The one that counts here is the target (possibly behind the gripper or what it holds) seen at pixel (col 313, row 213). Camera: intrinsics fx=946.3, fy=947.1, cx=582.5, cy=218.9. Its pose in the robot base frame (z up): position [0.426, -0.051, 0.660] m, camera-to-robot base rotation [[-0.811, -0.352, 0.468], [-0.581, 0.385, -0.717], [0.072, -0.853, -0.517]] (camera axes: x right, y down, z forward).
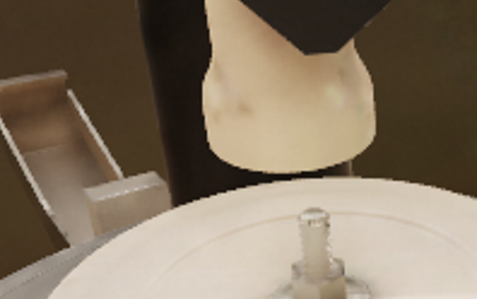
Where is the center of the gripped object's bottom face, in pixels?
(294, 136)
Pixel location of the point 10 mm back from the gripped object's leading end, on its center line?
(286, 68)
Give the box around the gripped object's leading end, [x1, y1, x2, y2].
[209, 103, 375, 174]
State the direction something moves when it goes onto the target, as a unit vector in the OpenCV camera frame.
[-0.07, 0.85, 0.52]
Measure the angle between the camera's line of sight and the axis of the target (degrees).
59°
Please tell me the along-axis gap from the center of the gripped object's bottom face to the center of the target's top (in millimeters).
14 mm
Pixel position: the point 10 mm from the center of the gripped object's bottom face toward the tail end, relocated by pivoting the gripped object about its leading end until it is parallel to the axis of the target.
(287, 69)
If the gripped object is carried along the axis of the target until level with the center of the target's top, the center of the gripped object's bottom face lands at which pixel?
(302, 224)
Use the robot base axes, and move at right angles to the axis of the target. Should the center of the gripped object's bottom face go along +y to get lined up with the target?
no
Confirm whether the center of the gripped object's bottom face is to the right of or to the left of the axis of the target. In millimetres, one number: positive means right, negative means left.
-2
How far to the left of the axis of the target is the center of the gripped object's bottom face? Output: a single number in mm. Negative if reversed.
+2
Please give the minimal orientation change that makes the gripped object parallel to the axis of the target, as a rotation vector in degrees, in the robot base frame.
[0, -1, 0]
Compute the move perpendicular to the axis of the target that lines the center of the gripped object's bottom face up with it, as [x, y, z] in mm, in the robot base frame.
[1.1, -3.0, 0.0]
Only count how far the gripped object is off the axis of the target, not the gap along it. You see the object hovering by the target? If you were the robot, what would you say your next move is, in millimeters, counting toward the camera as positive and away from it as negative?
-3 mm
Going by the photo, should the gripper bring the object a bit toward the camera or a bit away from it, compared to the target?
A bit away from the camera, 3 mm.
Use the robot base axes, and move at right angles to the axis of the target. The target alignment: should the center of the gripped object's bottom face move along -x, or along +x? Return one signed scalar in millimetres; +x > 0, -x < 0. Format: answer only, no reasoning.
+1
